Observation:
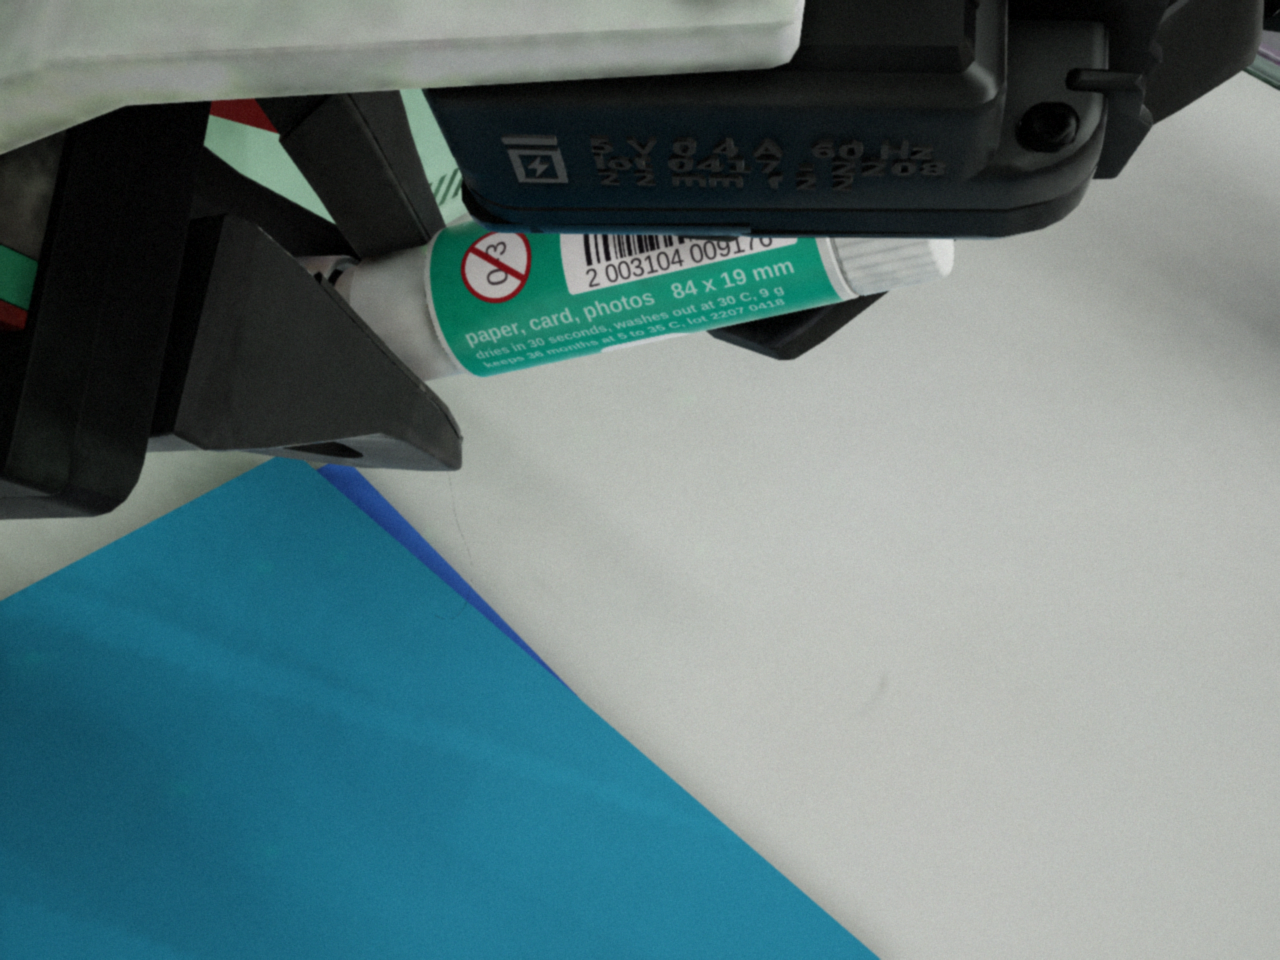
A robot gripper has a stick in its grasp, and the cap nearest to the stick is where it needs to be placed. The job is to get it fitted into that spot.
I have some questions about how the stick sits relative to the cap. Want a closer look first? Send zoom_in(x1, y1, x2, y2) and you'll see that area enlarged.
zoom_in(170, 0, 880, 710)
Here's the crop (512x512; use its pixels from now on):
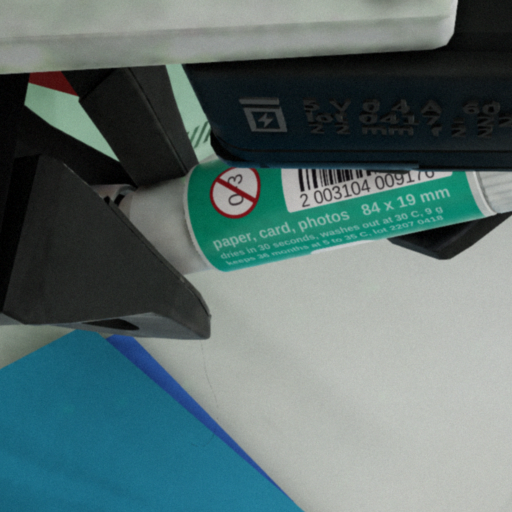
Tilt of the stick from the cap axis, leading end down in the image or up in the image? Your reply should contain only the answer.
down
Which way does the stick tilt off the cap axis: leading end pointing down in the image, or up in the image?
down
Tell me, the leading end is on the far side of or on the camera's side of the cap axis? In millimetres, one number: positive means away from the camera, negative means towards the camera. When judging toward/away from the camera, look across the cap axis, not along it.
-1.5
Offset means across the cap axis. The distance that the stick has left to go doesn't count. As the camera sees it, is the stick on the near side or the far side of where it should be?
the near side
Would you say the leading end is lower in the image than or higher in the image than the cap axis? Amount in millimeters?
higher, 0.5 mm
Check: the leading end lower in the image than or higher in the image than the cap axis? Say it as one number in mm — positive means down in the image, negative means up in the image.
-0.5
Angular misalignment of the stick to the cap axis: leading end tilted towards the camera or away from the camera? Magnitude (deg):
away, 6.2°
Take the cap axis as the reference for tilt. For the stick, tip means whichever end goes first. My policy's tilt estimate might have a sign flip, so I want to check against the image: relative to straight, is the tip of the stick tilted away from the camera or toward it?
The tip is tilted away from the camera.
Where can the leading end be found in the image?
(139, 235)
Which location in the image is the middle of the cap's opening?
(129, 238)
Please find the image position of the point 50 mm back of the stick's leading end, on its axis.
(396, 175)
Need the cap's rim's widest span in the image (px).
97 px
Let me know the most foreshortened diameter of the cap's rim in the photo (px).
44 px
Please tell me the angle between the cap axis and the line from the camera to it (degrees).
63.4°
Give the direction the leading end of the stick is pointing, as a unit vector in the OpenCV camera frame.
[-0.91, 0.16, 0.38]
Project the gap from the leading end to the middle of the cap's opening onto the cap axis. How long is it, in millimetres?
2.7 mm
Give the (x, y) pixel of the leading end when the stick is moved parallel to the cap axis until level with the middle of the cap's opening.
(126, 235)
